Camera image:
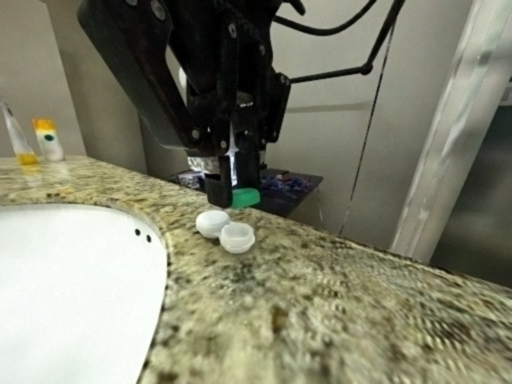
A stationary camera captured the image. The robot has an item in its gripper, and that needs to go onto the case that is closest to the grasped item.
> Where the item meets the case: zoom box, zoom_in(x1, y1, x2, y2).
zoom_in(190, 180, 290, 280)
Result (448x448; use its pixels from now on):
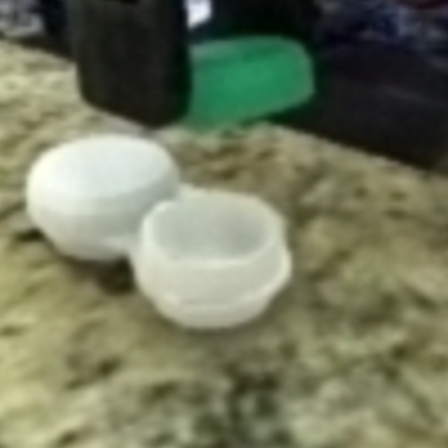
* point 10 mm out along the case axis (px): (213, 177)
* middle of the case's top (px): (213, 224)
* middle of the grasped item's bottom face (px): (228, 103)
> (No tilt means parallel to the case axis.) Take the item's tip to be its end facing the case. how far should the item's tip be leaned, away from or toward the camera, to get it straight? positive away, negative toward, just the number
+9.8°
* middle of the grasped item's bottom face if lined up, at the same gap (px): (214, 106)
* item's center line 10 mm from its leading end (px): (219, 49)
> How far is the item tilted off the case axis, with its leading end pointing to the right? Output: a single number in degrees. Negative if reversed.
+9.7
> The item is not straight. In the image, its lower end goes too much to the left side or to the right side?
right
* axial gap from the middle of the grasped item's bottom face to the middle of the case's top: 24.0 mm
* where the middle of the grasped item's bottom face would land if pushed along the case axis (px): (226, 219)
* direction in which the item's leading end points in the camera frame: [0.14, 0.98, 0.15]
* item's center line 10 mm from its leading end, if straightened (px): (228, 51)
